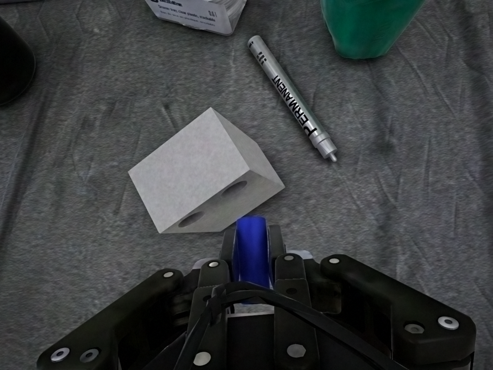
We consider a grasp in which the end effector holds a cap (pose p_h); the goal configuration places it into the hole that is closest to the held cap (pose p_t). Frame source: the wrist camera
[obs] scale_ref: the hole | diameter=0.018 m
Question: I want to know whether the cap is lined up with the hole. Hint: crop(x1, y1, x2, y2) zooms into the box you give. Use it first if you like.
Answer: crop(170, 130, 390, 350)
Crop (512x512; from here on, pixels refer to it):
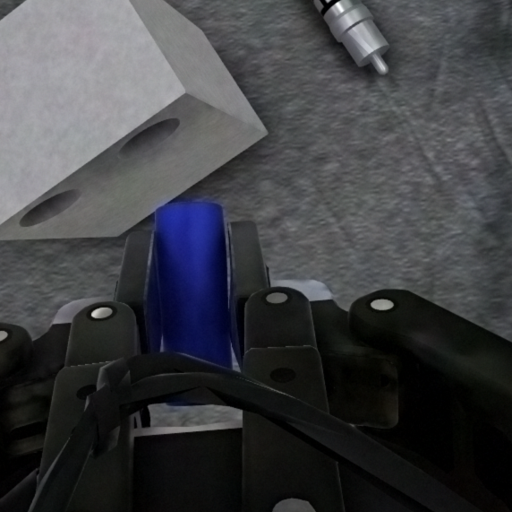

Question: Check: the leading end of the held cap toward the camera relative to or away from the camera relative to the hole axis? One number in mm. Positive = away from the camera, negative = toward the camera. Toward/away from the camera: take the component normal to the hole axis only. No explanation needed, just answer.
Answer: -0.2

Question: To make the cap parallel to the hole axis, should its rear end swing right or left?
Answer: Right

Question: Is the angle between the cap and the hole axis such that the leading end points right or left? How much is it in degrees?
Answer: Right, 27.2 deg
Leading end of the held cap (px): [188, 207]
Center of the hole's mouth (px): [149, 138]
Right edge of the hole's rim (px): [179, 120]
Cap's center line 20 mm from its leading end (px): [193, 290]
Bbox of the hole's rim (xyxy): [117, 118, 179, 158]
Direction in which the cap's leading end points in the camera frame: [-0.06, -0.96, 0.27]
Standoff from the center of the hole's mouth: 20.0 mm
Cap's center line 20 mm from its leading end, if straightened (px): [231, 278]
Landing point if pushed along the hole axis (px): [147, 139]
